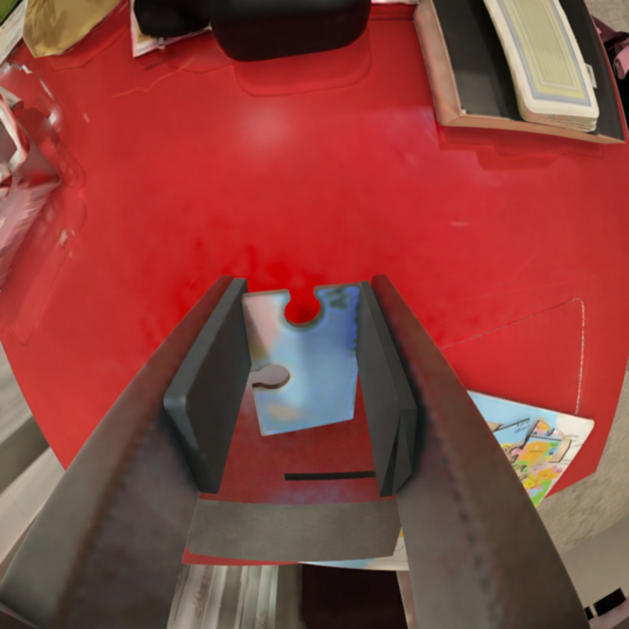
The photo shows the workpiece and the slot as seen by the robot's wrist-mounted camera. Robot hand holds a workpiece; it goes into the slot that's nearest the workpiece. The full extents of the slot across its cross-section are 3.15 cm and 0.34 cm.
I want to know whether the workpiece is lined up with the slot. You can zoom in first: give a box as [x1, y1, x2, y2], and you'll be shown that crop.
[100, 200, 450, 550]
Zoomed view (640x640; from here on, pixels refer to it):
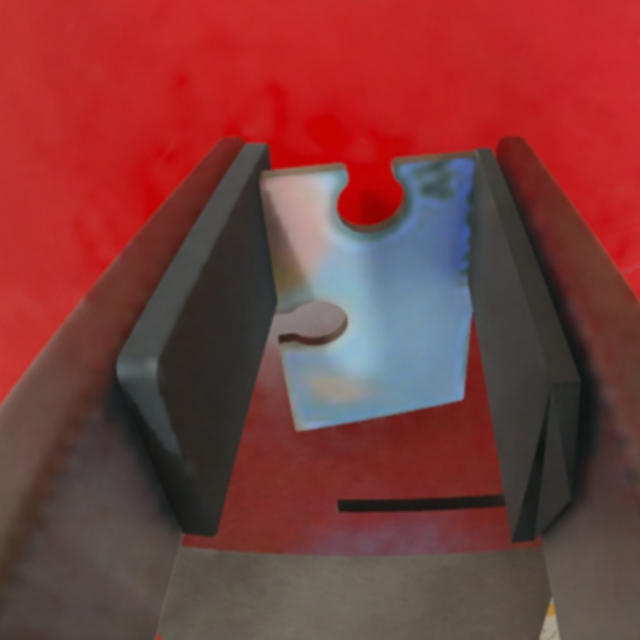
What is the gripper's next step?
Tilt the workpiece's tail end 17 deg farther from the camera, pivoting on its leading end. Turn it 11 deg clockwise, as seen from its tail end. Move the workpiece 7.8 mm right and 5.2 mm closer to the camera. Then push it straight in.
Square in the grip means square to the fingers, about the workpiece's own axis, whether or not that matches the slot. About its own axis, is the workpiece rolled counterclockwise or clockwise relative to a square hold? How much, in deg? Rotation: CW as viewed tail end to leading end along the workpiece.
counterclockwise, 13 deg
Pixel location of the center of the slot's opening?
[422, 504]
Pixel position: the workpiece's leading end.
[378, 415]
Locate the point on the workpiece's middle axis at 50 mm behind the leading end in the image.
[376, 163]
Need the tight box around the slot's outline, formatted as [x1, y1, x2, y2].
[335, 493, 508, 512]
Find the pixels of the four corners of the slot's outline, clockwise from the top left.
[336, 499], [505, 493], [508, 506], [335, 512]
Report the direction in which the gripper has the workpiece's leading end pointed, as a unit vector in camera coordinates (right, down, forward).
[-0.01, 0.83, 0.55]
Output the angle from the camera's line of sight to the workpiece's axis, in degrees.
36 deg
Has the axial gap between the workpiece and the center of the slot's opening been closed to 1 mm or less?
no
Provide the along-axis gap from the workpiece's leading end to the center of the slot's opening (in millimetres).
17.4 mm
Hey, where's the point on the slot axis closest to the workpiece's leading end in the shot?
[424, 433]
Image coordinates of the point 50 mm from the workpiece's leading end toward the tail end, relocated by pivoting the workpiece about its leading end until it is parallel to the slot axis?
[371, 127]
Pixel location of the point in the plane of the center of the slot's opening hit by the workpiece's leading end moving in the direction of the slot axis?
[380, 486]
